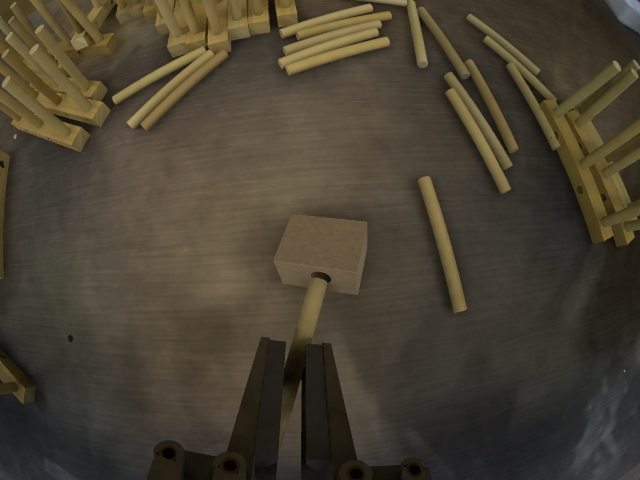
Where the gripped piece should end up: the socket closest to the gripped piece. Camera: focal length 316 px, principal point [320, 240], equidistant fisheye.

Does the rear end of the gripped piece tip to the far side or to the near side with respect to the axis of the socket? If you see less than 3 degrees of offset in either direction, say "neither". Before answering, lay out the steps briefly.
If it were straight, the gripped piece would be seen about 61° from end-on
It's seen about 69° from end-on
Its rear end leans 69 - 61 = 8° to the far side, so its leading end points to the near side
Answer: far side

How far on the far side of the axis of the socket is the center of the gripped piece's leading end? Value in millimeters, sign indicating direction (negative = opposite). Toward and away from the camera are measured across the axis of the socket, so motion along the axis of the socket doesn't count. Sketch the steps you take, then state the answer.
Leading end at [319, 280], socket at [321, 277]
Gap along the axis ≈ 0.8 mm
Pushed straight in, it lands at [319, 279]
Its miss has a component of 2.3 px to the far side
Scale that way ≈ 0.92 px/mm
Offset = 2.3 / 0.92 = 2.5 mm
Answer: 2.5

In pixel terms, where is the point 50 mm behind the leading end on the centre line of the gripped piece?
[292, 372]

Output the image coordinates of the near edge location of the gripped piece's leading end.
[320, 277]

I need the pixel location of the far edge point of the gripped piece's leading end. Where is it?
[318, 283]

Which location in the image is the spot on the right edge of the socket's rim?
[331, 280]

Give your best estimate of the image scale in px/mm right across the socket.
1.9

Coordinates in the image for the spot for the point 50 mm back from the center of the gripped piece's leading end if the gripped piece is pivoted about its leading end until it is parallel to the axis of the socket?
[293, 370]

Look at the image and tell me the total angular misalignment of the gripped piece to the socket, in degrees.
8 degrees

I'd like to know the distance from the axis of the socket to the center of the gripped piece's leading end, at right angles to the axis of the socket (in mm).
2.6 mm
